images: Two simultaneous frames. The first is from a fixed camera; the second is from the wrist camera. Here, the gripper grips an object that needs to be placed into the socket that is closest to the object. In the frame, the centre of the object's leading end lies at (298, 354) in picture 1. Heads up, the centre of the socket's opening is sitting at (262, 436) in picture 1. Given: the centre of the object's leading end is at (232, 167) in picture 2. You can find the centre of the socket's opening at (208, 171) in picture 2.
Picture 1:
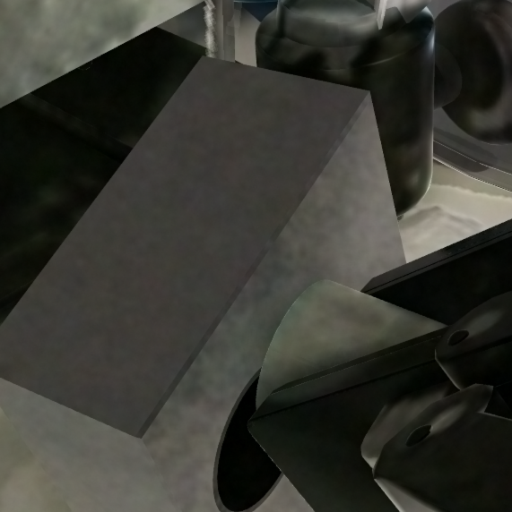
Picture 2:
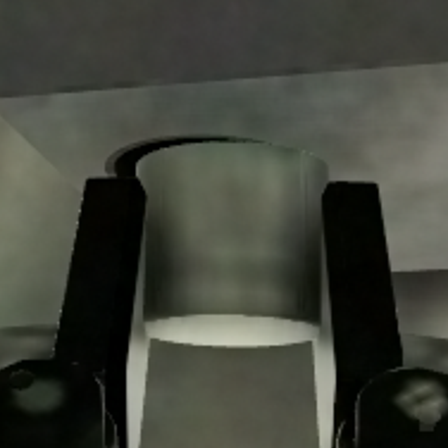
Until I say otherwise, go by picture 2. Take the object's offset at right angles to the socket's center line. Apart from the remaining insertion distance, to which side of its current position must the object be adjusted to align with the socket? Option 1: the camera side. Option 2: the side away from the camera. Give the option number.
2
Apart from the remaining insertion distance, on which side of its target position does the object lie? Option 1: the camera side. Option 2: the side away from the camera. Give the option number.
1
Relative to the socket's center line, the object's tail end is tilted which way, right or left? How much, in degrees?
0.5° right
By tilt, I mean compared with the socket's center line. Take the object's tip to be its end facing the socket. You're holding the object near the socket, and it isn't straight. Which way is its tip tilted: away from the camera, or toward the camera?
toward
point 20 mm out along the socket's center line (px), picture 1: (385, 486)
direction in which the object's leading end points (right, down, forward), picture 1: [-0.76, -0.35, 0.54]
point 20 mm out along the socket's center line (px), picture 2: (203, 326)
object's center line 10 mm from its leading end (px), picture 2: (231, 252)
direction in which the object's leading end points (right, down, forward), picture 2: [0.02, -0.92, 0.38]
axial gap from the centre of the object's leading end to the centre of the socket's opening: 0.52 cm
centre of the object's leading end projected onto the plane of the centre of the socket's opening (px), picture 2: (233, 126)
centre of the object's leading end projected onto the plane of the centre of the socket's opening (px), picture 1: (266, 343)
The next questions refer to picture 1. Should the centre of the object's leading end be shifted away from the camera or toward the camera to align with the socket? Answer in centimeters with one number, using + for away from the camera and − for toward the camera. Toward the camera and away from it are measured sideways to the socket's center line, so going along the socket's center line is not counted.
1.04
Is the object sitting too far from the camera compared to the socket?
No
